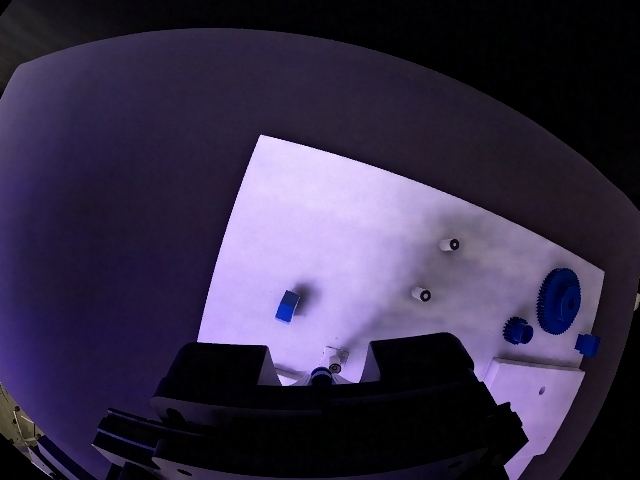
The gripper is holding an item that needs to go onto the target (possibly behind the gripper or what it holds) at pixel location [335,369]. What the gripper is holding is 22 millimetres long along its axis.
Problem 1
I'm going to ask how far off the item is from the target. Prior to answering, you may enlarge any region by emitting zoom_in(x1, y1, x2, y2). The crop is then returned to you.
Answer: zoom_in(270, 340, 370, 440)
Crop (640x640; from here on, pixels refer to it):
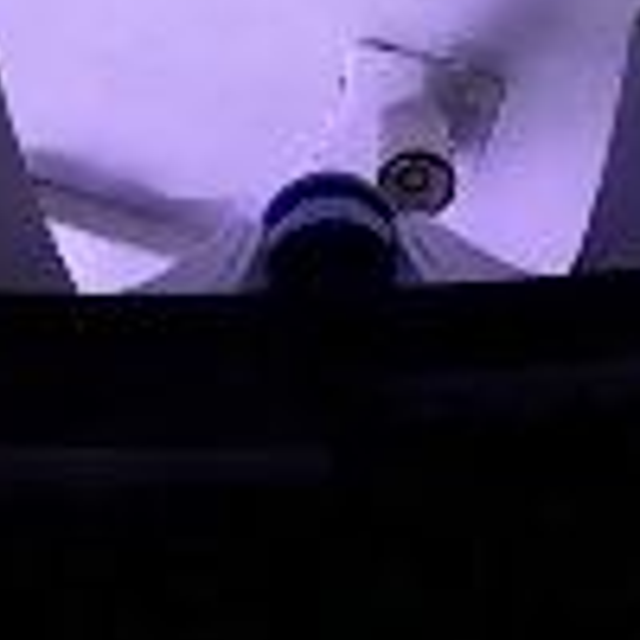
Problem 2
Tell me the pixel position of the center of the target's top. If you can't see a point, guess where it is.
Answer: [416, 187]
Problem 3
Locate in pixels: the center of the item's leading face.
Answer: [331, 237]
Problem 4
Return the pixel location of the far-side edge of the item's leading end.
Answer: [335, 303]
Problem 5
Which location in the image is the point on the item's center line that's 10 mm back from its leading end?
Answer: [333, 270]
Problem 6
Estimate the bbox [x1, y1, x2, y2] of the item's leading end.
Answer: [257, 169, 404, 303]
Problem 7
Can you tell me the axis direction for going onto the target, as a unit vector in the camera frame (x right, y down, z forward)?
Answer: [0.01, 0.05, 1.00]
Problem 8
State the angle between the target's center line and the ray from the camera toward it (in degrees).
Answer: 25°
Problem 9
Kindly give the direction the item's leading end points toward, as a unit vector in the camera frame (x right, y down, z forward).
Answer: [-0.02, 0.18, 0.98]
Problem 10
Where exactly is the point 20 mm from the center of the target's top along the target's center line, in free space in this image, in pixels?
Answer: [426, 275]
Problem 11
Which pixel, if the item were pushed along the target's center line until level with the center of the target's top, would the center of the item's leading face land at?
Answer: [331, 207]
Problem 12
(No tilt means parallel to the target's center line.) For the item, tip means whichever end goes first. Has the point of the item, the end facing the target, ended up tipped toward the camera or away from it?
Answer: Away from it
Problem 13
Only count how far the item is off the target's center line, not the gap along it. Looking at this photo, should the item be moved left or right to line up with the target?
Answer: It should be moved right.
